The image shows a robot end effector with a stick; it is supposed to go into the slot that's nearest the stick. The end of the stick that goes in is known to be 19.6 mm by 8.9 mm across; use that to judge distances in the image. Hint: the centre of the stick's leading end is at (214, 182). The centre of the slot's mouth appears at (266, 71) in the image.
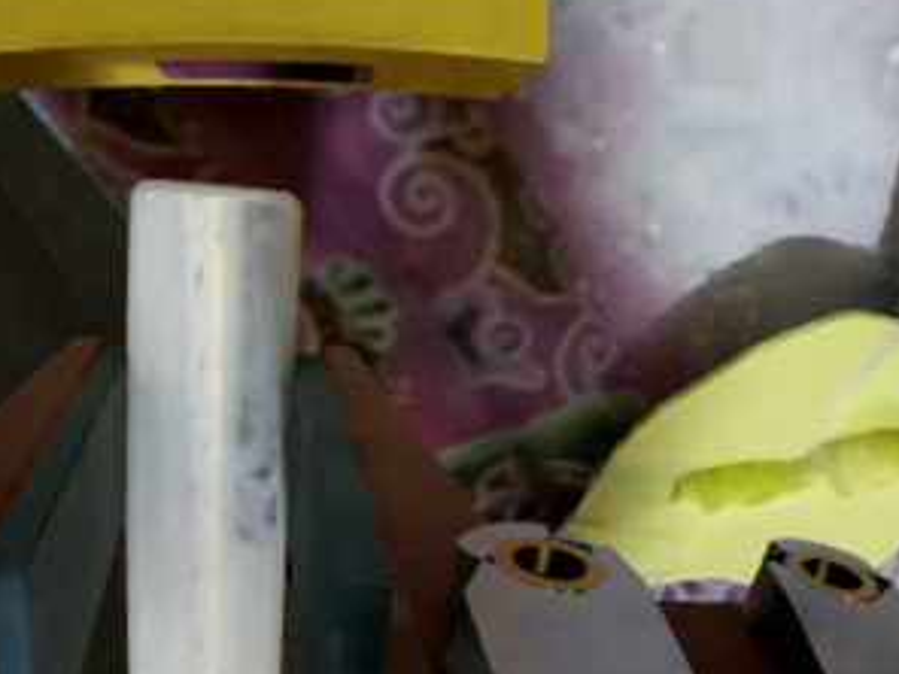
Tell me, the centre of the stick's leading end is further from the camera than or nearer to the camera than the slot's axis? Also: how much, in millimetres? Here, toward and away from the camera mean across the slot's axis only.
Nearer, 4.7 mm

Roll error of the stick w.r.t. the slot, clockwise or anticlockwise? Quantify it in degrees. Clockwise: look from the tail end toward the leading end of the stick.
Clockwise, 4°
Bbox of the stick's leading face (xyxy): [130, 177, 295, 188]

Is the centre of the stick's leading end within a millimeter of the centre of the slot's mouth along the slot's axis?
No
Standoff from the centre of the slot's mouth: 14.7 mm
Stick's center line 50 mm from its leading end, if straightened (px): (204, 586)
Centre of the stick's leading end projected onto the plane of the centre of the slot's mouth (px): (218, 61)
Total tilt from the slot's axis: 1°
